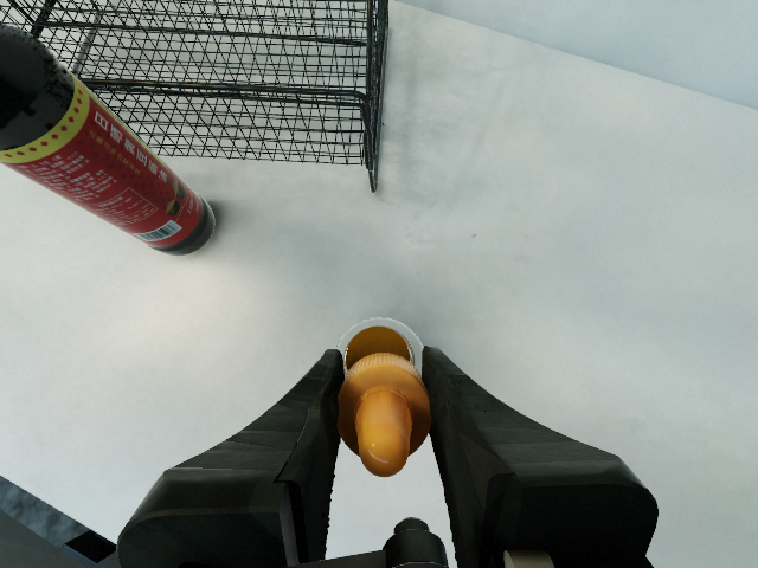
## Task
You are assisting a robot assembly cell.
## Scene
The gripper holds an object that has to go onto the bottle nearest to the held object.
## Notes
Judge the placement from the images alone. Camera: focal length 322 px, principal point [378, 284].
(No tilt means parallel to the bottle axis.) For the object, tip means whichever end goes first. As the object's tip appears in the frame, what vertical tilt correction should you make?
Tip tilted down
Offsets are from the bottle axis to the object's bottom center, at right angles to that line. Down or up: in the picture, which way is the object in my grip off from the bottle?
down
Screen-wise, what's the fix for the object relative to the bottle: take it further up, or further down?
Take it further up on the screen.
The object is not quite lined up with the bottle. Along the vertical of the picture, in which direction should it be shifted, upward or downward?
Upward
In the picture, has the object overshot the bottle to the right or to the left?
It has overshot to the right.
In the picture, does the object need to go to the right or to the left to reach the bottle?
It needs to go to the left.
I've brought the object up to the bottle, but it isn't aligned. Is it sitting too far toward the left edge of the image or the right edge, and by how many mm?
The right edge, 2.1 mm
